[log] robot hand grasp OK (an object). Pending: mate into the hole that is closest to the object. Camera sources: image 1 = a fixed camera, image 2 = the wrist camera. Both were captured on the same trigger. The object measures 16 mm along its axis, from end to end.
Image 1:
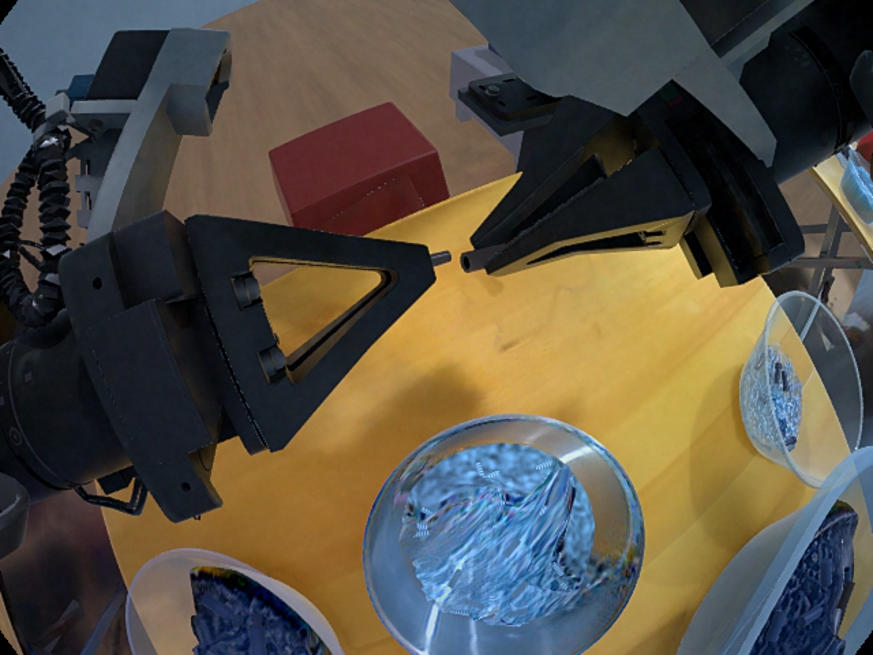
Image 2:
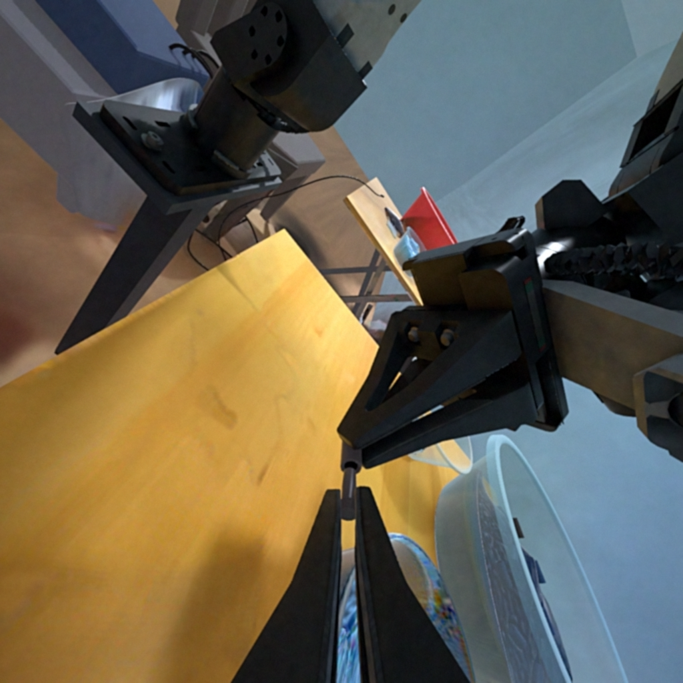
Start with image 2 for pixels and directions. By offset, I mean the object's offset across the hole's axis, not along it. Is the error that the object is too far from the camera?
No

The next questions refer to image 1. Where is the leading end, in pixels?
(448, 255)

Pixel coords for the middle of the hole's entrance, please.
(465, 262)

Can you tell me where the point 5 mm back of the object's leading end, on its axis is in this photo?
(437, 259)

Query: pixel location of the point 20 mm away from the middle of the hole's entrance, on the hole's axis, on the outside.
(419, 274)

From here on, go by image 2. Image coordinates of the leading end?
(349, 472)

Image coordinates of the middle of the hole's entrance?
(351, 467)

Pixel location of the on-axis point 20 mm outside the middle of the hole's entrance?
(349, 514)

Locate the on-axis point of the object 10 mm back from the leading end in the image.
(348, 497)

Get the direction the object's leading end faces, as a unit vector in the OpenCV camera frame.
[0.07, -0.41, 0.91]

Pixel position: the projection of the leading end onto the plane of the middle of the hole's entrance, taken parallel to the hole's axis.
(350, 458)

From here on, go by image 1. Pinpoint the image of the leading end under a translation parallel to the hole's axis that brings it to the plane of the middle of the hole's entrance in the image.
(463, 252)

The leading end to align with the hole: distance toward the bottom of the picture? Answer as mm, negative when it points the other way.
4.2

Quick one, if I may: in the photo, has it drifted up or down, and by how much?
Up, 4.2 mm
